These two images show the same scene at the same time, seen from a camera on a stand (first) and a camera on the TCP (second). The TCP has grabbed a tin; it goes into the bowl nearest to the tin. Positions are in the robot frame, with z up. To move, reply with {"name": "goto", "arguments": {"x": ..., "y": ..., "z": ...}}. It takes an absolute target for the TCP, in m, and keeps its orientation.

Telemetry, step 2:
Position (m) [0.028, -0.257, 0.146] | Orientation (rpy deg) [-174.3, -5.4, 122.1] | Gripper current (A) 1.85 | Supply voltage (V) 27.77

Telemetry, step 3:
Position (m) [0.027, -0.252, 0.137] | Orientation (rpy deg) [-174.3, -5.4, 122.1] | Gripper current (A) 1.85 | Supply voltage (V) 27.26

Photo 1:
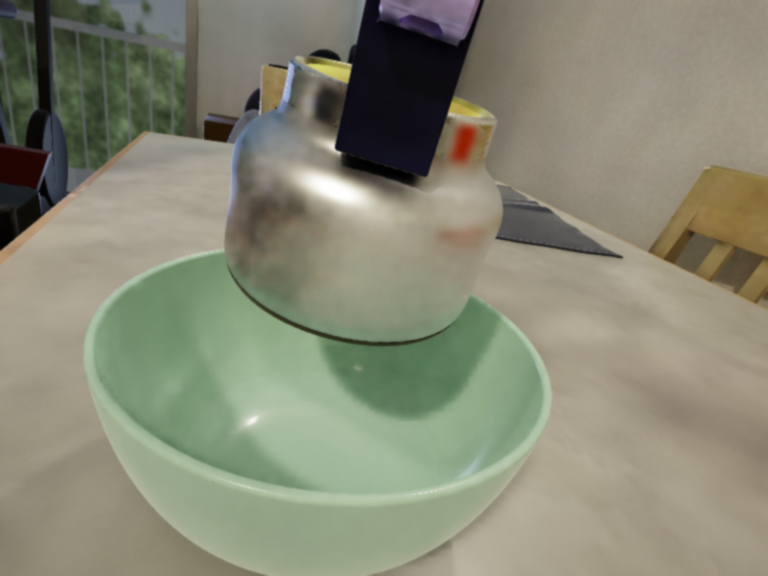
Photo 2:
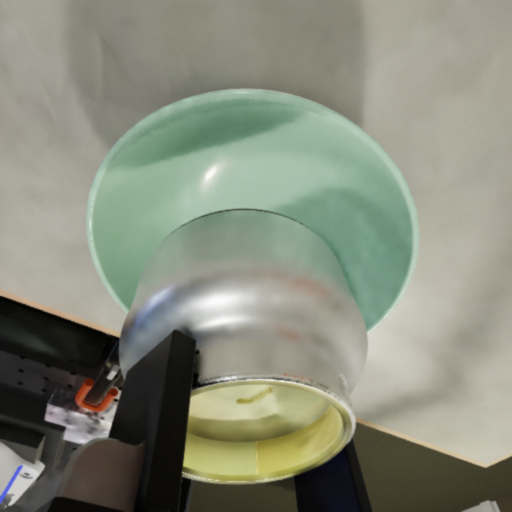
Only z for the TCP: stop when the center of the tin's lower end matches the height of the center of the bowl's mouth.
{"name": "goto", "arguments": {"x": 0.027, "y": -0.252, "z": 0.118}}
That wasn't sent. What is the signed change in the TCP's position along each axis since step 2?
[-0.001, 0.005, -0.009]
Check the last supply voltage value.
27.26 V
